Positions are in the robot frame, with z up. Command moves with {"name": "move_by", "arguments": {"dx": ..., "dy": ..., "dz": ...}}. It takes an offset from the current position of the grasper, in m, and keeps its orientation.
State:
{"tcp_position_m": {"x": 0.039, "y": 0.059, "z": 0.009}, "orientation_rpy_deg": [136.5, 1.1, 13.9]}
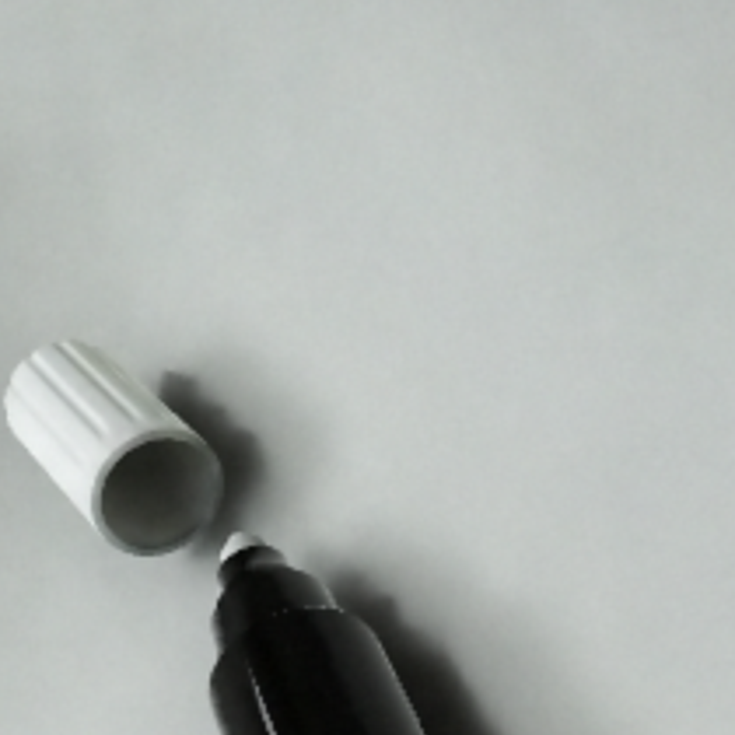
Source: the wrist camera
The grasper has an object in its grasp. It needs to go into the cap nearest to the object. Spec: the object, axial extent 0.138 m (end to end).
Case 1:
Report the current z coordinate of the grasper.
0.009 m

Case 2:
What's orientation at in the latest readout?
[136.5, 1.1, 13.9]

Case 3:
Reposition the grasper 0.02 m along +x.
{"name": "move_by", "arguments": {"dx": 0.020, "dy": 0.000, "dz": 0.000}}
